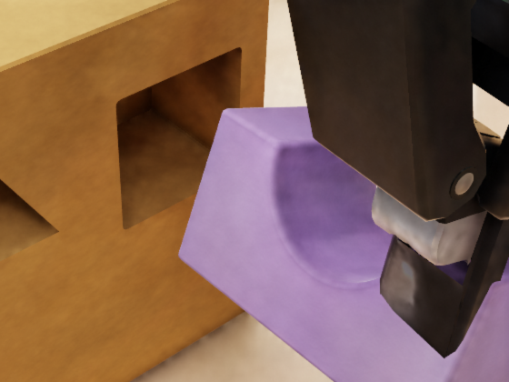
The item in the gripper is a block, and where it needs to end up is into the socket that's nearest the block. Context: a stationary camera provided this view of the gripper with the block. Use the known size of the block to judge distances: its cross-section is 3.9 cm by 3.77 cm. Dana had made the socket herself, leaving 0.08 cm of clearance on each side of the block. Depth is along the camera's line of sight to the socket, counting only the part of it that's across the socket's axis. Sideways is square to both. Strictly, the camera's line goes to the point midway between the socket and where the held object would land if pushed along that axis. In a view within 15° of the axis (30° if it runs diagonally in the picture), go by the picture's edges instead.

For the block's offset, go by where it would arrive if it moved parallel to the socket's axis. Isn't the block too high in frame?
Yes
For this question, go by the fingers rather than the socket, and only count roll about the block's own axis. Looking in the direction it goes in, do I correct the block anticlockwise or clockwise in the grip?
anticlockwise
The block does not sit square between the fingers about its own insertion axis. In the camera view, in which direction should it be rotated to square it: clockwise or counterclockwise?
Counterclockwise
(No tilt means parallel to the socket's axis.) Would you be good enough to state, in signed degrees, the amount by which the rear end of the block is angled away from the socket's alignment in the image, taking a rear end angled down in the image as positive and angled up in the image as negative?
-1.5°
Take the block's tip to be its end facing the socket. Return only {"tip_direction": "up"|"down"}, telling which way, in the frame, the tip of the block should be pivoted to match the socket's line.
{"tip_direction": "up"}
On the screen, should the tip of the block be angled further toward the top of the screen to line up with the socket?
Yes
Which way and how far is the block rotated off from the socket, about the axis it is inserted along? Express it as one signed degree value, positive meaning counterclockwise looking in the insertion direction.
-22.3°
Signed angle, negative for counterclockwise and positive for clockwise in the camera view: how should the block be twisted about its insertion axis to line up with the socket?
-22.3°
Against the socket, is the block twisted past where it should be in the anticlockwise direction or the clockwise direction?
clockwise
